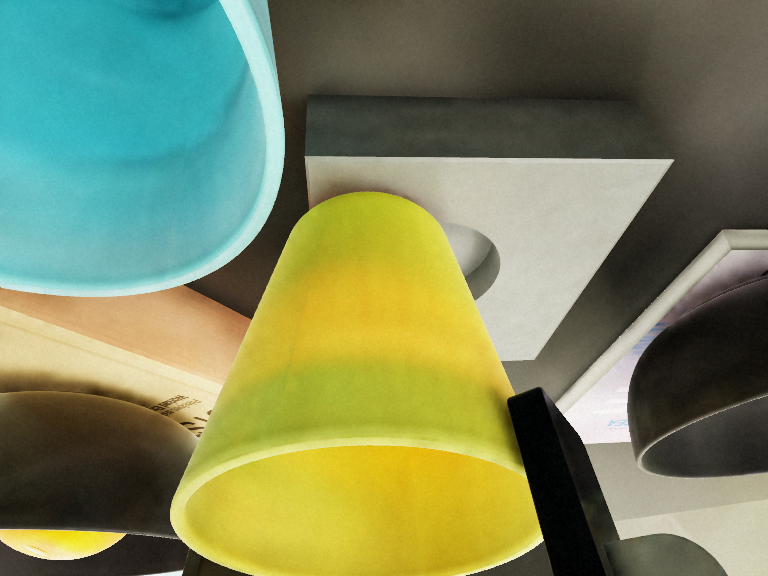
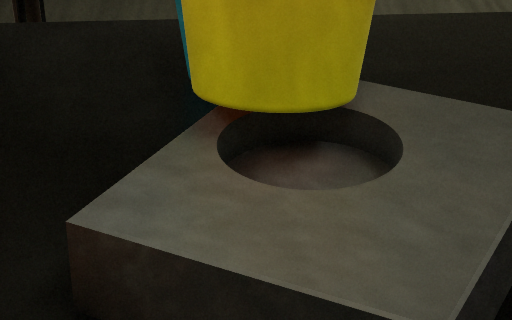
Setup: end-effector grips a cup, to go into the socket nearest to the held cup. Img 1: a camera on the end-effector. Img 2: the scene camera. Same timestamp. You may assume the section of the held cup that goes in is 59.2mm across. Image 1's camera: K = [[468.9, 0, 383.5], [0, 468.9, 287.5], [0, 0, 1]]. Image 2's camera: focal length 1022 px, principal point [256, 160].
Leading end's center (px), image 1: [368, 260]
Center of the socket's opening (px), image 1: [422, 276]
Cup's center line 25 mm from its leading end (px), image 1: [368, 314]
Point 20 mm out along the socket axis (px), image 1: [428, 321]
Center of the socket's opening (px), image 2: [309, 143]
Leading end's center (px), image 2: [274, 93]
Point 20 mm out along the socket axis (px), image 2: [311, 85]
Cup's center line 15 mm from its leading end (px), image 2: [275, 49]
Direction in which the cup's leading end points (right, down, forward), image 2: [-0.03, 0.95, 0.30]
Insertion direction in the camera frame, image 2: [0.00, 0.88, 0.47]
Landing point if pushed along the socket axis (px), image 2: [273, 109]
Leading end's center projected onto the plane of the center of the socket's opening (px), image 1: [367, 247]

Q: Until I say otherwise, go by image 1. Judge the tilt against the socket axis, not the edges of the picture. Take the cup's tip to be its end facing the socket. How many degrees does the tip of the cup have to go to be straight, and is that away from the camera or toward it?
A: 11°, toward the camera

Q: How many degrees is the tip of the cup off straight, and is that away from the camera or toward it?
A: 11°, away from the camera

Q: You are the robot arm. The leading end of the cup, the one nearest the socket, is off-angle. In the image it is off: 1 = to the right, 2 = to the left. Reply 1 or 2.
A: 1

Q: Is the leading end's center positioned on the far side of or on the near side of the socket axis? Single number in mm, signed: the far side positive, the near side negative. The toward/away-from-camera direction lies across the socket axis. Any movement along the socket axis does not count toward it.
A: -21

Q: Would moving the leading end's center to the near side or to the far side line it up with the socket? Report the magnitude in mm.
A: 21 mm to the far side

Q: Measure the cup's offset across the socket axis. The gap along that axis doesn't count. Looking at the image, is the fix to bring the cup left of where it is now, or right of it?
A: The fix is to bring it right.

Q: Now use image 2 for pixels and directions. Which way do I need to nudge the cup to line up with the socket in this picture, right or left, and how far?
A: Right, 12 mm

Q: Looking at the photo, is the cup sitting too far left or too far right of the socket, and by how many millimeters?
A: Too far left, 12 mm
